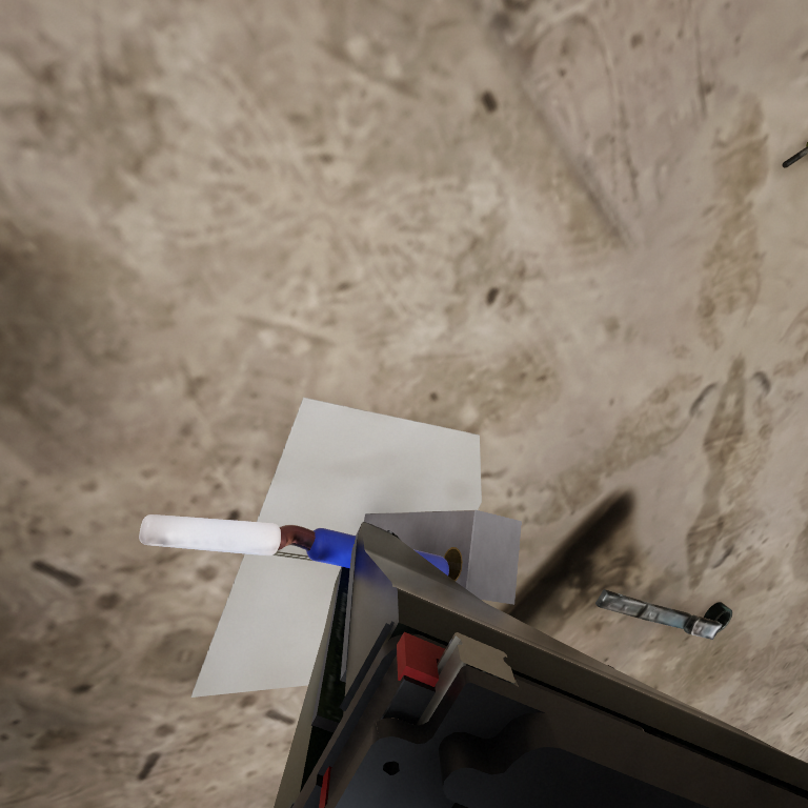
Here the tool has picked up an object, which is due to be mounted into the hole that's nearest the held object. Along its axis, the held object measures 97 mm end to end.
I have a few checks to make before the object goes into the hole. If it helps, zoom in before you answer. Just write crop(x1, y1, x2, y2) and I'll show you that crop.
crop(400, 520, 510, 630)
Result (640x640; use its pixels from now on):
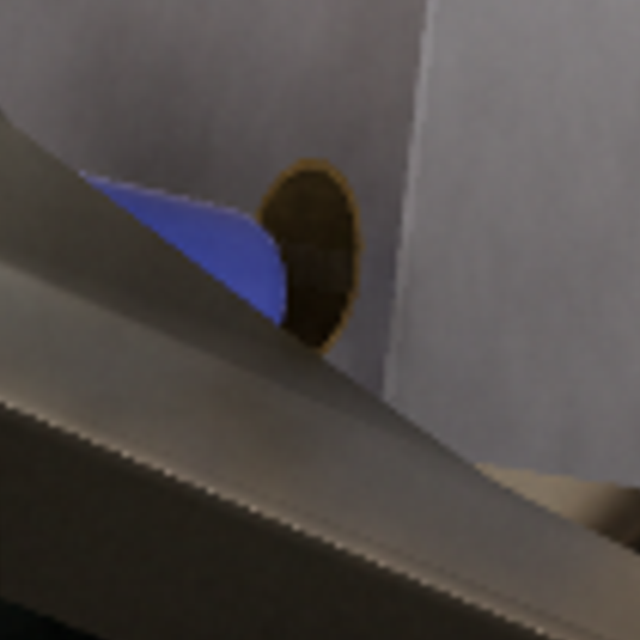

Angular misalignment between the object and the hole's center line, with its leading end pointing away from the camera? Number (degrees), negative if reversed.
2

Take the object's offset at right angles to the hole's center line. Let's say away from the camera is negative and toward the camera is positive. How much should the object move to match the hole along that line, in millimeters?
-3.7 mm

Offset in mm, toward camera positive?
3.7 mm

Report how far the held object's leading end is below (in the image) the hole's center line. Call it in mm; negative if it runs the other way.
2.6

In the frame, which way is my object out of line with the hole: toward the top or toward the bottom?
bottom

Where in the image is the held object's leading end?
(255, 299)

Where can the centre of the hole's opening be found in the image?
(302, 262)

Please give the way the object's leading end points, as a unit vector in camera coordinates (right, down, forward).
[0.83, 0.28, 0.48]

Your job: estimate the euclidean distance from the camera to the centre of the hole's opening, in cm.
19.8 cm

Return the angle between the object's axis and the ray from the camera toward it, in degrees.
53°

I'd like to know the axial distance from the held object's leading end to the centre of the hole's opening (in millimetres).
5.6 mm

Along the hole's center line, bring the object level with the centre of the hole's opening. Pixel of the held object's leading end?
(331, 313)

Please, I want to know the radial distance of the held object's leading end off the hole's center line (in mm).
4.6 mm
